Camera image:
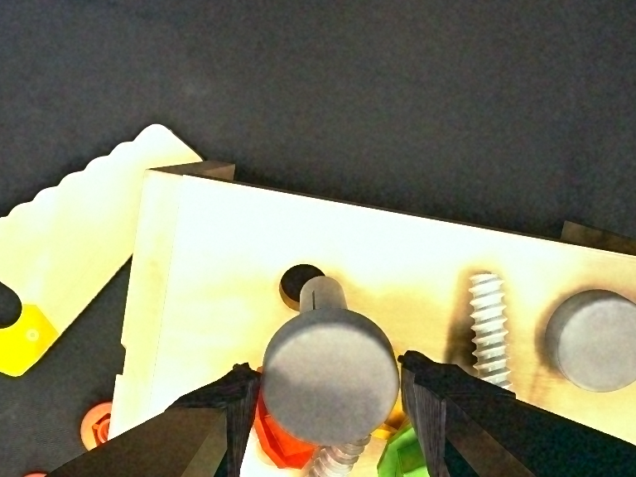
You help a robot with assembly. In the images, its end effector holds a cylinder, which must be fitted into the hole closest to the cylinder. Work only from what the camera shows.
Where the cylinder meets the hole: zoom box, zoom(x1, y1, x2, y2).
zoom(240, 220, 390, 370)
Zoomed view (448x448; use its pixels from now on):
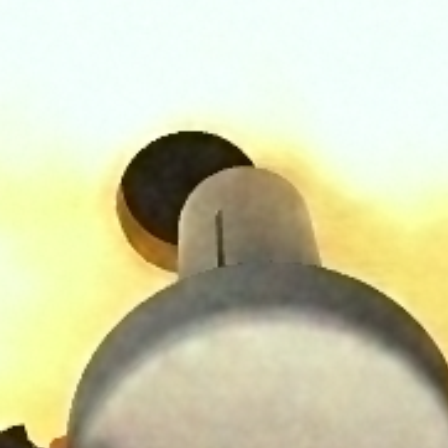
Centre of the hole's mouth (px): [191, 203]
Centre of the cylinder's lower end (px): [245, 226]
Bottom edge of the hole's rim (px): [191, 275]
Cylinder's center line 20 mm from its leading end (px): [252, 309]
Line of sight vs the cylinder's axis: 23 deg
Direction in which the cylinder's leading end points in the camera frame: [-0.03, -0.30, 0.95]
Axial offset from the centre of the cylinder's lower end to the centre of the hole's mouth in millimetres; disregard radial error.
Can't tell exactly from nearly end-on: probably 0 to 10 mm. A side view would help.
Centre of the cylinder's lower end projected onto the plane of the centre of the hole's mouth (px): [243, 212]
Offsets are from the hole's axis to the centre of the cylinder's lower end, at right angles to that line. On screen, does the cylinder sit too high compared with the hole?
No
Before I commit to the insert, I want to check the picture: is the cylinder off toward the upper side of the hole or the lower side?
It's off toward the lower side in the picture.
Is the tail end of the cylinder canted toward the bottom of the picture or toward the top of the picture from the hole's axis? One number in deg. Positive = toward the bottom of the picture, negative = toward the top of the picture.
+8
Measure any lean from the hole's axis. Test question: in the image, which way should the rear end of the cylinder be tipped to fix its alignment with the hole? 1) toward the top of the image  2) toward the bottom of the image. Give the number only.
1
